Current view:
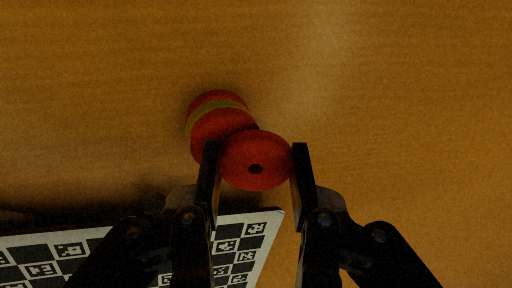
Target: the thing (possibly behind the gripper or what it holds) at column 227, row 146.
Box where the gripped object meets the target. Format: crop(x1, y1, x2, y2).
crop(180, 60, 370, 250)
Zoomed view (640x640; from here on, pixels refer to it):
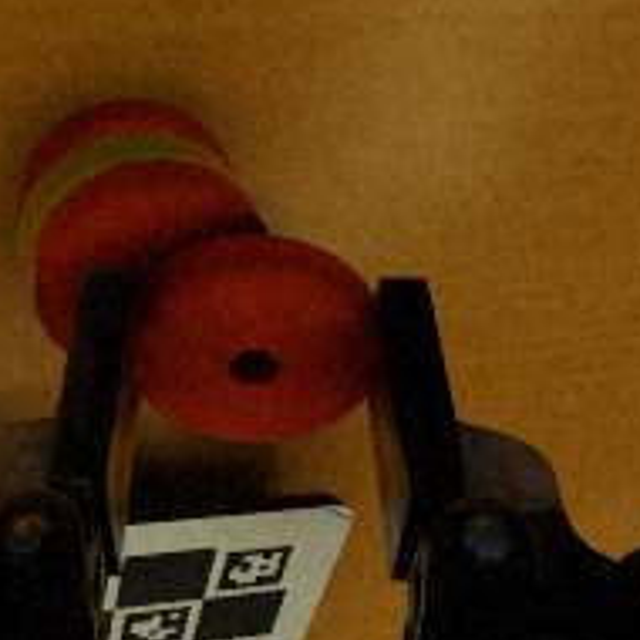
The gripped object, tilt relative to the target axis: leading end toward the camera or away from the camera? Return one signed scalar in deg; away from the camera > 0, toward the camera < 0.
-1.8
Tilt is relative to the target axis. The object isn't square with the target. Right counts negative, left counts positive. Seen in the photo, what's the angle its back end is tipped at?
15.5°
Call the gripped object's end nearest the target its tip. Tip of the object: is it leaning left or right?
Right.
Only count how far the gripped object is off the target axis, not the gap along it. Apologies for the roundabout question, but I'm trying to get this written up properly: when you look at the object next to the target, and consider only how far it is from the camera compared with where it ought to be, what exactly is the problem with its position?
It's too far from the camera
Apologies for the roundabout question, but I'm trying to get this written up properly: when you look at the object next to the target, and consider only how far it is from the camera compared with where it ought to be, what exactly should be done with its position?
Move it closer to the camera
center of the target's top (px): [160, 291]
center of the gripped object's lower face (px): [254, 322]
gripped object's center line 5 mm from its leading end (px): [254, 346]
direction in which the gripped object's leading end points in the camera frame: [0.00, -0.69, 0.72]
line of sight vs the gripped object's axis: 46.0°
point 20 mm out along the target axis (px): [186, 378]
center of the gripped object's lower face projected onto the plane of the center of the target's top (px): [242, 292]
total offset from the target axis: 14 mm
